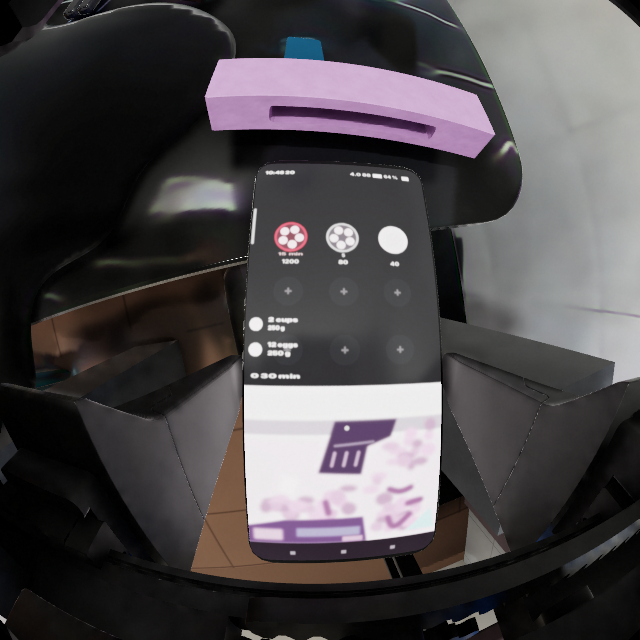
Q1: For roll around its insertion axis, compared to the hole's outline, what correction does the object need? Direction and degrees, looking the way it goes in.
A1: Clockwise 4°

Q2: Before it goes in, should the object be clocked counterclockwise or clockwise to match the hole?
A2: clockwise

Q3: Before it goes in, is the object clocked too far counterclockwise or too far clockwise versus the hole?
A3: counterclockwise

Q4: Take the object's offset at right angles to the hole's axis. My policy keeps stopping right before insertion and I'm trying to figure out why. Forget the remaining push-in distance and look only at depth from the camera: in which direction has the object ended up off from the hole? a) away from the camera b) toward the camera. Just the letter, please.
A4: a

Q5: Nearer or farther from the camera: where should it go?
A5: nearer

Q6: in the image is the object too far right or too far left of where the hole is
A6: too far left

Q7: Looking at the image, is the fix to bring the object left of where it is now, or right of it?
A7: The fix is to bring it right.

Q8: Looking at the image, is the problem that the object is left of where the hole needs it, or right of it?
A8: It's left of it.
